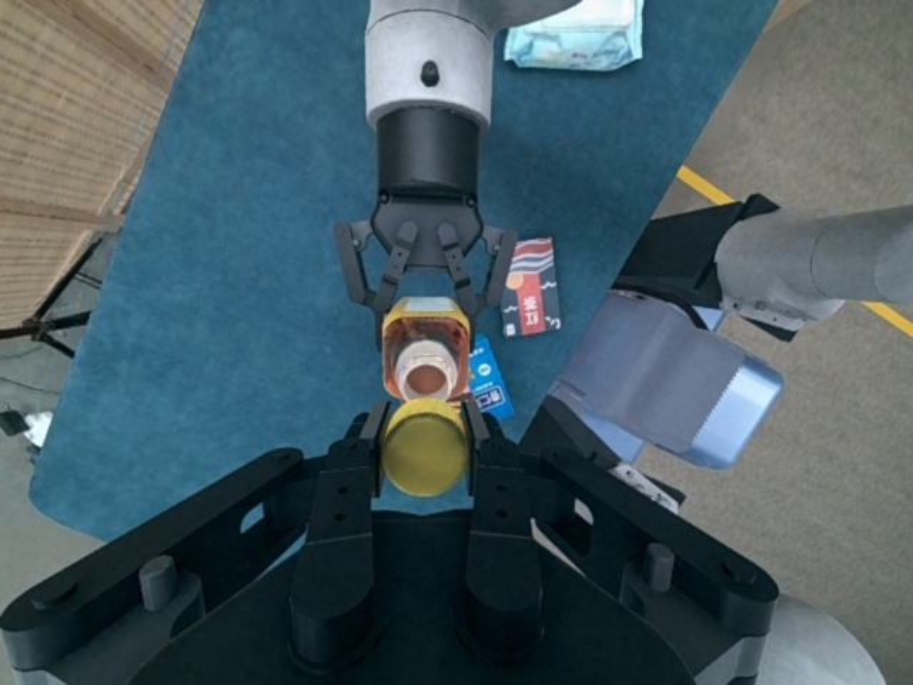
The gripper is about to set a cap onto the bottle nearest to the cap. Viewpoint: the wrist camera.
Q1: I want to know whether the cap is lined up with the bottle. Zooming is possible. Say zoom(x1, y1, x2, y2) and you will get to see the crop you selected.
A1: zoom(340, 360, 500, 520)
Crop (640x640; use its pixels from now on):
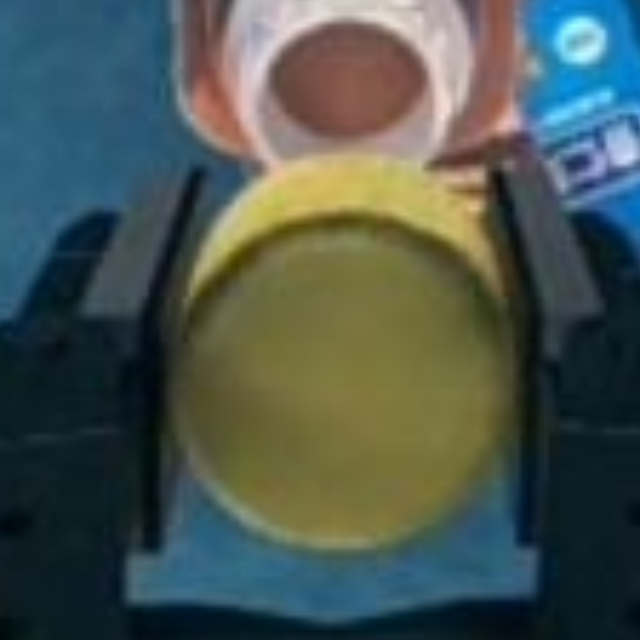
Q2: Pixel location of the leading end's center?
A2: [346, 297]
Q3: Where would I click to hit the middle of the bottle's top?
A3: [347, 105]
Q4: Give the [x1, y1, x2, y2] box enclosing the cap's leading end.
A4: [191, 149, 499, 442]
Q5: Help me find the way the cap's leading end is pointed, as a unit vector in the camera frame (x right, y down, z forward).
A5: [-0.07, -0.14, 0.99]
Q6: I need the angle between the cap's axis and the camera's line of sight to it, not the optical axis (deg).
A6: 22 deg
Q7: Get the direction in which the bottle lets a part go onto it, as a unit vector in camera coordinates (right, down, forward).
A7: [-0.08, -0.20, 0.98]
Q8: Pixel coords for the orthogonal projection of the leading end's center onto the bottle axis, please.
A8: [346, 208]
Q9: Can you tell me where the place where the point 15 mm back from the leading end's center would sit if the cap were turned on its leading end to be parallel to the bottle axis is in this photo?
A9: [345, 371]
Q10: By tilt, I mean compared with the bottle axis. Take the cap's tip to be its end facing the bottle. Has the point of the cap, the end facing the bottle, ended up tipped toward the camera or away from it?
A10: Away from it
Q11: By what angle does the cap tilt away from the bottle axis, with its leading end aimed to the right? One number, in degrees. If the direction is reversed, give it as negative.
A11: 0
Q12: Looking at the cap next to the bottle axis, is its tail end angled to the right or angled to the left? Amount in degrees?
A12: 0 deg
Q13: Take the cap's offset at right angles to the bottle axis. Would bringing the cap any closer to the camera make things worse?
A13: No
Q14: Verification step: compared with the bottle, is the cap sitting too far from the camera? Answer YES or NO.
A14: YES
